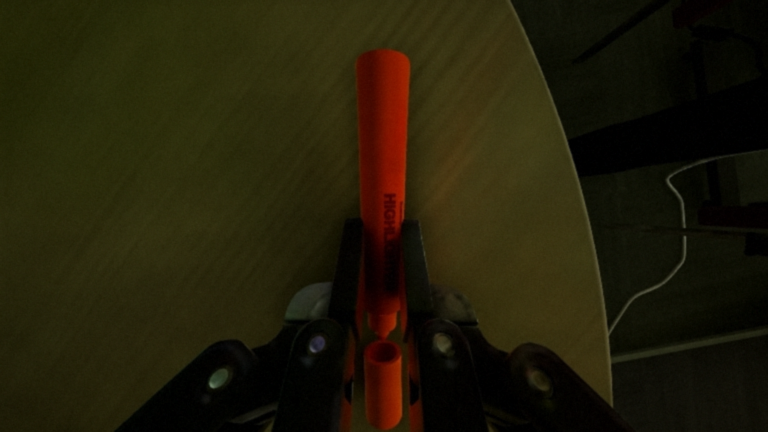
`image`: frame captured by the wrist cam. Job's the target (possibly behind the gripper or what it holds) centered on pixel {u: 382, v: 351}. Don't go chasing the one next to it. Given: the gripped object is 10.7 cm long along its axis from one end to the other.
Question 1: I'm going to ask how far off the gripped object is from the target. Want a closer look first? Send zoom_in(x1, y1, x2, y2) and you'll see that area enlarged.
zoom_in(320, 250, 440, 370)
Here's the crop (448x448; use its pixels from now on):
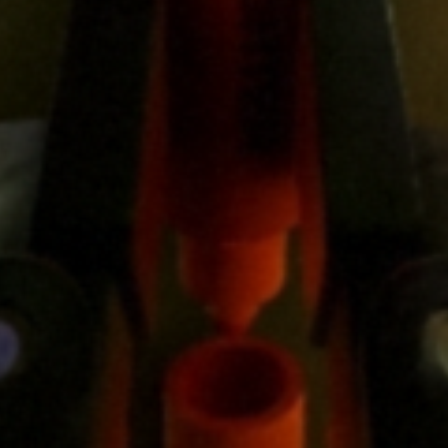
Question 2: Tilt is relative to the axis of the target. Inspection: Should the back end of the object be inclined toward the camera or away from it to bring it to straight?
The back end should be inclined 7° away from the camera.
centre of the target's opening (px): (233, 379)
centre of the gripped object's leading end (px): (232, 344)
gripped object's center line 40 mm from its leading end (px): (232, 8)
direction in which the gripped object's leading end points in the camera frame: [0.00, 0.98, 0.18]
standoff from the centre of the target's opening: 4.0 mm
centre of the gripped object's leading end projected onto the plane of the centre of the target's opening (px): (232, 377)
